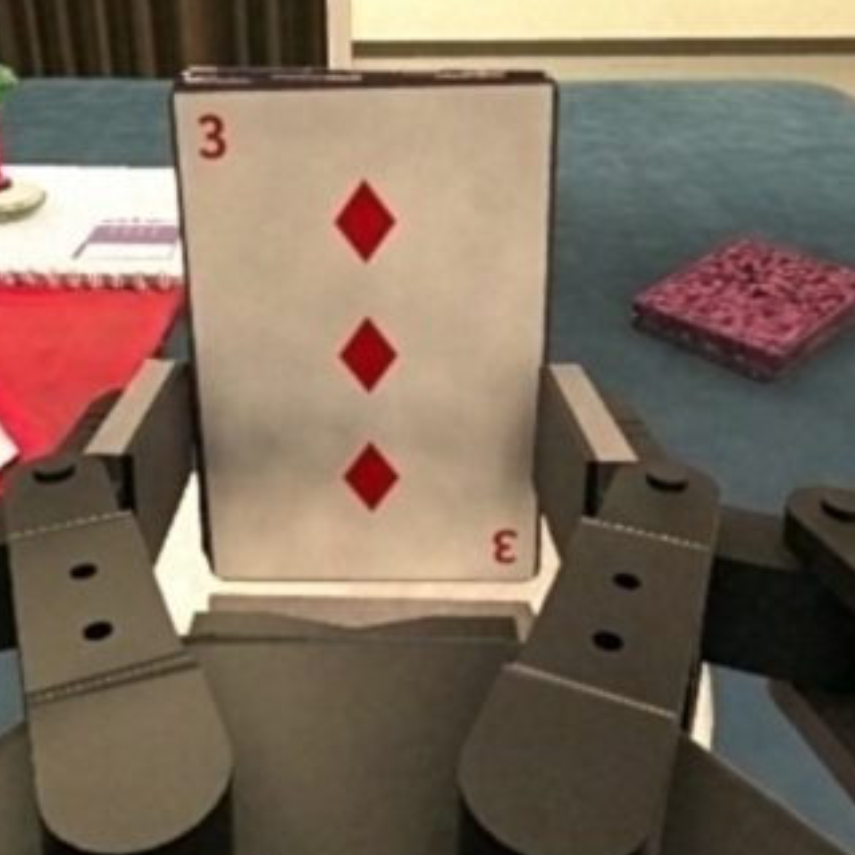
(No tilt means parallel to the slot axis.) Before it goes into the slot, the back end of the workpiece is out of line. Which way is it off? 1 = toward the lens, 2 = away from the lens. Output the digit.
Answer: 2
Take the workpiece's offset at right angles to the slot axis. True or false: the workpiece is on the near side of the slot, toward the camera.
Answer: True
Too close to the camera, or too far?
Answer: Too close.
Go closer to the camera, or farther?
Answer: Farther.
